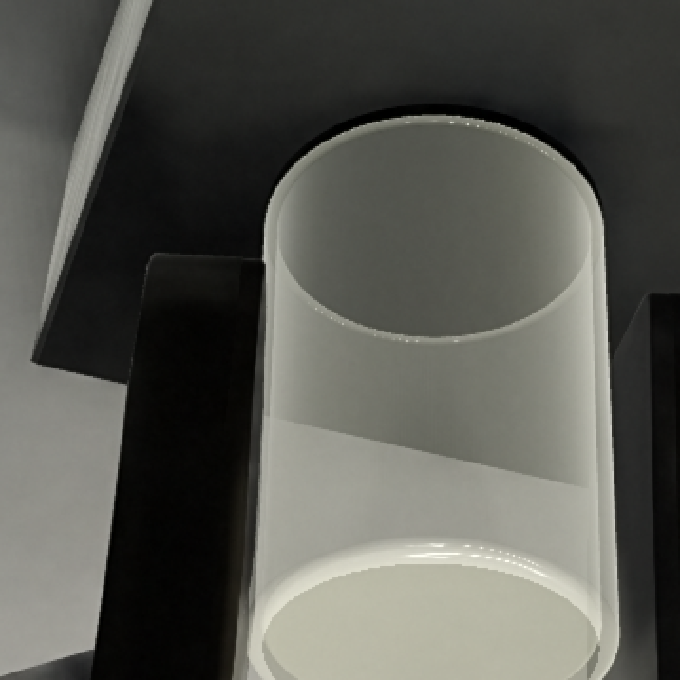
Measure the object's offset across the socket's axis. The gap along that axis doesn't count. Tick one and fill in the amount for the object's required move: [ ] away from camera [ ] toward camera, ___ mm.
Away from camera, 2.3 mm

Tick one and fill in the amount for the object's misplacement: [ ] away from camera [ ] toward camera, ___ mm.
Toward camera, 2.3 mm

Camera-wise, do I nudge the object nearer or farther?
farther
